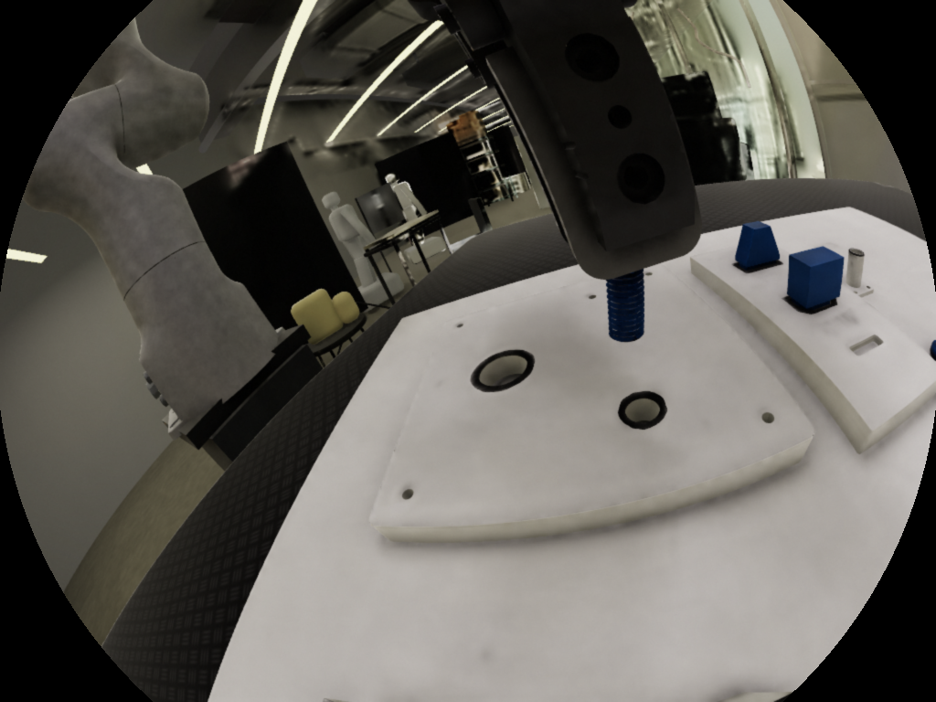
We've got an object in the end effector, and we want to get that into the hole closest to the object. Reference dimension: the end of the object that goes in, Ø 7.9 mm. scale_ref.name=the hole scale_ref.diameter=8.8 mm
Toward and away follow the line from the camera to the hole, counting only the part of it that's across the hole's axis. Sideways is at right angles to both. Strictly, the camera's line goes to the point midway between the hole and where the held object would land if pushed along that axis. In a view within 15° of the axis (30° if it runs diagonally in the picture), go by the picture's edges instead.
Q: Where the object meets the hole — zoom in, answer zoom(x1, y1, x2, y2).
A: zoom(500, 240, 750, 490)
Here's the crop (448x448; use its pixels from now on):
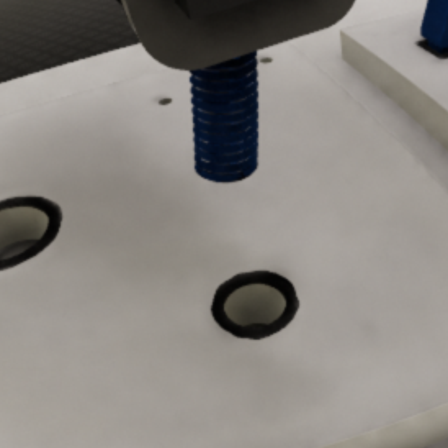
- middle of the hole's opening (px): (254, 302)
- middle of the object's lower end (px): (226, 165)
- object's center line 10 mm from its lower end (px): (224, 89)
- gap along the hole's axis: 20.7 mm
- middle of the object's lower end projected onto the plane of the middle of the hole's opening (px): (239, 289)

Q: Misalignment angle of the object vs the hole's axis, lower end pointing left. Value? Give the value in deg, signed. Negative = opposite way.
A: +7

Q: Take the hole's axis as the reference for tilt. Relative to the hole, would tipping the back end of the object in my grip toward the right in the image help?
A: No

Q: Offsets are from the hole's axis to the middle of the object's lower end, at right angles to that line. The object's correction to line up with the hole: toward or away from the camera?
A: Toward
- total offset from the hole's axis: 3.6 mm
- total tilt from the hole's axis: 7°
